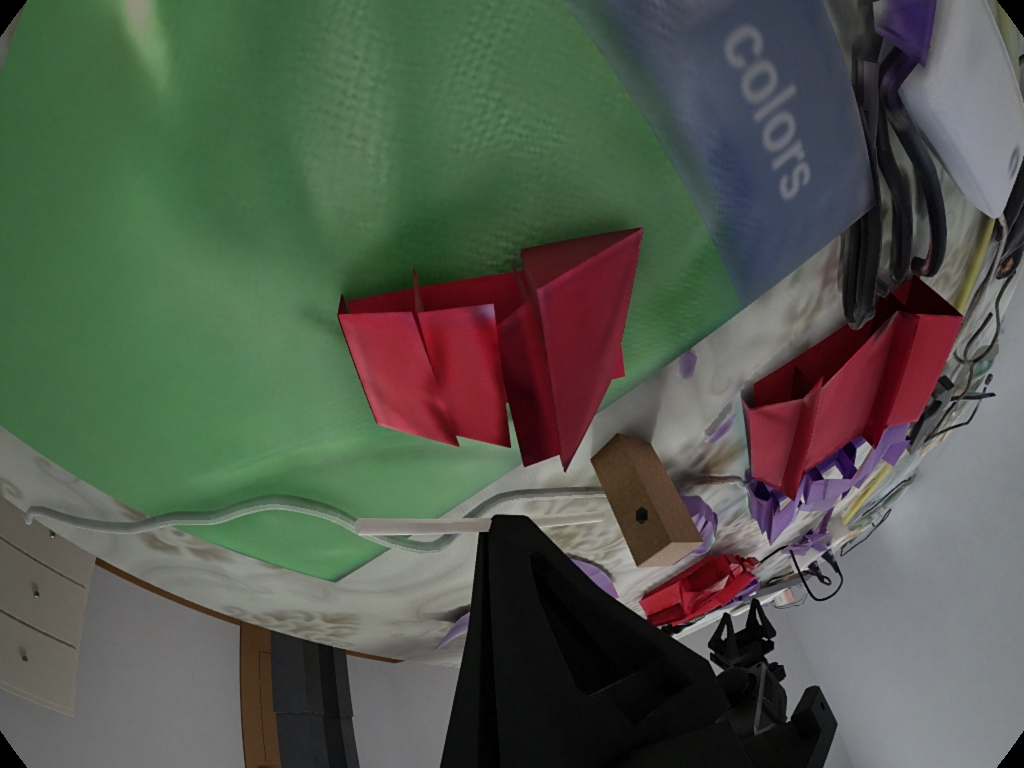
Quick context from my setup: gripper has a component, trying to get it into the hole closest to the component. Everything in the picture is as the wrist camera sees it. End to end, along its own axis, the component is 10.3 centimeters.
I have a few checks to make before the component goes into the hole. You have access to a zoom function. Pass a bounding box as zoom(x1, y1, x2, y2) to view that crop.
zoom(540, 460, 670, 590)
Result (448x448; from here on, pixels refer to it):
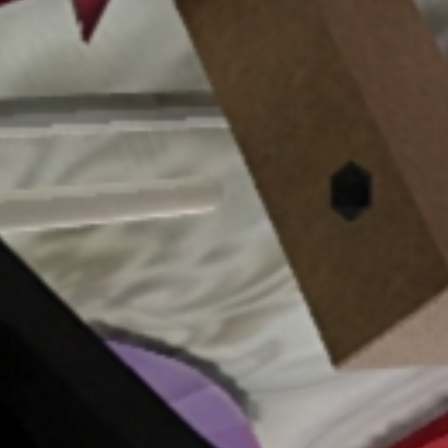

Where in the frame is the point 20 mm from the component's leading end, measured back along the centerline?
[110, 202]

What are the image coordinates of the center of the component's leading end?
[212, 192]

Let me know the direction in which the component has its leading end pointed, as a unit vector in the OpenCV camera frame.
[0.71, 0.19, 0.68]

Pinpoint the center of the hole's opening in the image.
[350, 191]

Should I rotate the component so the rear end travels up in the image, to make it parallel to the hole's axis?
Yes

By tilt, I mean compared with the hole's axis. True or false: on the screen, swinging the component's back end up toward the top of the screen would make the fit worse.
False

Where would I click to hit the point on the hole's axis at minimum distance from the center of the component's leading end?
[276, 183]

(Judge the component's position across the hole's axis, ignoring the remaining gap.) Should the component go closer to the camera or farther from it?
Closer

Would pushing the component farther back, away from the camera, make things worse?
Yes

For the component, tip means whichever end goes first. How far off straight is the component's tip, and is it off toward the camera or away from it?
10°, away from the camera

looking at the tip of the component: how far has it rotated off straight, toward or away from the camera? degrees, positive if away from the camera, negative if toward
+10°

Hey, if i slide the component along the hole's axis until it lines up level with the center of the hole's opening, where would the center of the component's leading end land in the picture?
[288, 200]
